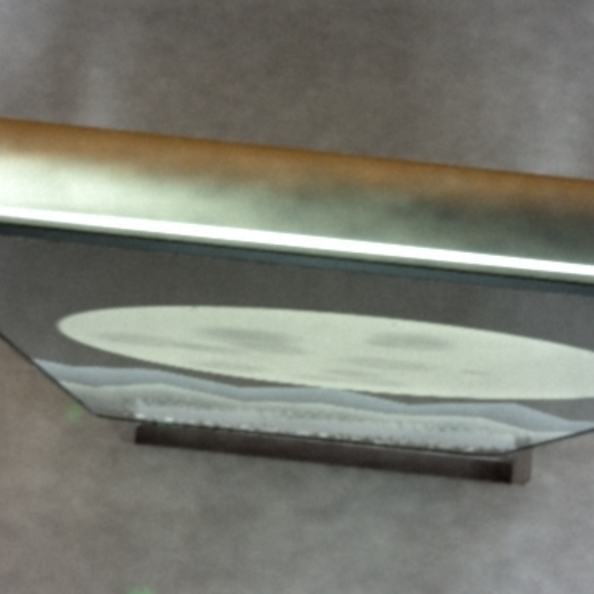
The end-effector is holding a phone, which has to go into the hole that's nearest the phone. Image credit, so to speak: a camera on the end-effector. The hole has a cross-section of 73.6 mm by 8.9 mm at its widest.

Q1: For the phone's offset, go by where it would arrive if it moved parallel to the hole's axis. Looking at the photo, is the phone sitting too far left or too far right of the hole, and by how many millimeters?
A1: Too far left, 5 mm
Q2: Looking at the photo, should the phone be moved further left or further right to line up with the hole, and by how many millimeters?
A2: Further right, 5 mm
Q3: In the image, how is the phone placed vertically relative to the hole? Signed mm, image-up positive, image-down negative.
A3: +3 mm
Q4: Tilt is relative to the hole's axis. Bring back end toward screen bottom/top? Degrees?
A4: Toward screen top, 8°
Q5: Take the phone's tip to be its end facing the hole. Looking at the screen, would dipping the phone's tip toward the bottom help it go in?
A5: Yes
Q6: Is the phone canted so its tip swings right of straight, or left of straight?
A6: Left
